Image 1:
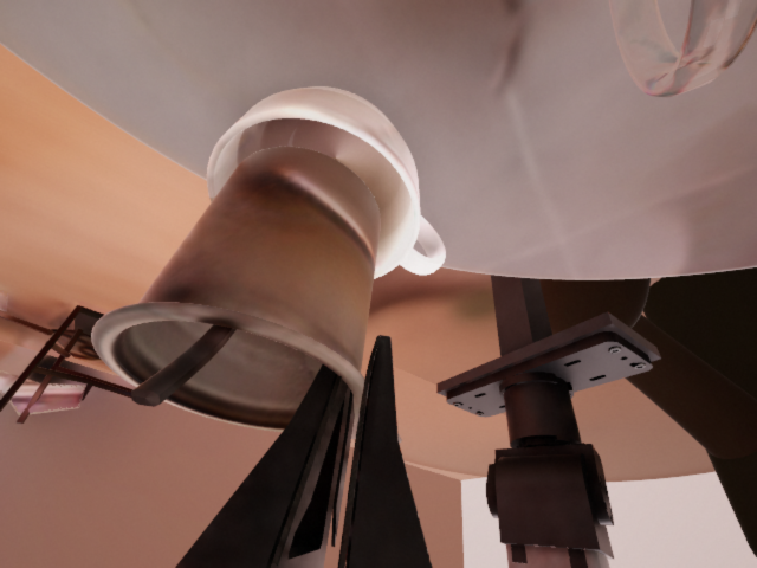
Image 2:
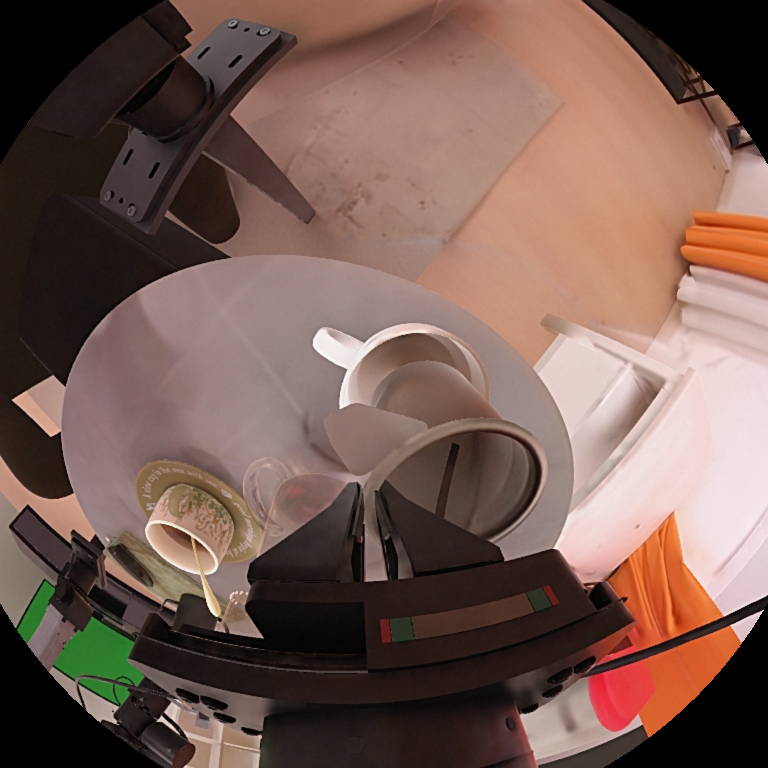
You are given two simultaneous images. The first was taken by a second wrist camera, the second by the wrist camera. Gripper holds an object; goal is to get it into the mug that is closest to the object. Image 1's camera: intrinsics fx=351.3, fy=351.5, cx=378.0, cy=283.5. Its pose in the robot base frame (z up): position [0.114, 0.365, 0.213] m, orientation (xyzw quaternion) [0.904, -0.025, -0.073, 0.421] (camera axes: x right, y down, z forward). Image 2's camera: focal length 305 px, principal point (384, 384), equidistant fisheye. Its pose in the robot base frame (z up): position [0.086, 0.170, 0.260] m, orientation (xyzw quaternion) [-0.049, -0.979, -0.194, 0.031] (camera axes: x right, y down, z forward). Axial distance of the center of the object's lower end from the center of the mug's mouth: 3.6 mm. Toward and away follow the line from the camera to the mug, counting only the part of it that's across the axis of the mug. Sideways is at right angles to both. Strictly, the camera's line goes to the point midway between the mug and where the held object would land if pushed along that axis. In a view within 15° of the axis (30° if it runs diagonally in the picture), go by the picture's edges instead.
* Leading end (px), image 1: (306, 217)
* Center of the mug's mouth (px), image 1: (314, 218)
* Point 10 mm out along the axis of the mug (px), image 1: (309, 232)
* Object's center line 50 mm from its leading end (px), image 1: (273, 301)
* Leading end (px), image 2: (422, 412)
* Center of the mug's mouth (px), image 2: (417, 405)
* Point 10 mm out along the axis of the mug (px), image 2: (420, 412)
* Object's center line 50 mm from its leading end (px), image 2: (441, 458)
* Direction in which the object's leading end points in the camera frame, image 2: [-0.08, -0.39, 0.92]
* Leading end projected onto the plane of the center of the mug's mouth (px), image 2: (421, 410)
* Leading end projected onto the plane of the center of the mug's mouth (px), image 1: (307, 212)
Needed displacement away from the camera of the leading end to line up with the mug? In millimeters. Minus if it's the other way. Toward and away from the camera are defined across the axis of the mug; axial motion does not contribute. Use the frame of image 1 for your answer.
2
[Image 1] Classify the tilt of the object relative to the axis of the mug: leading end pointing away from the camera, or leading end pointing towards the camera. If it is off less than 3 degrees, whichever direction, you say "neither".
neither
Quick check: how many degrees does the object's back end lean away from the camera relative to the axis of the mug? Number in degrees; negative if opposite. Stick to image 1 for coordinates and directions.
0
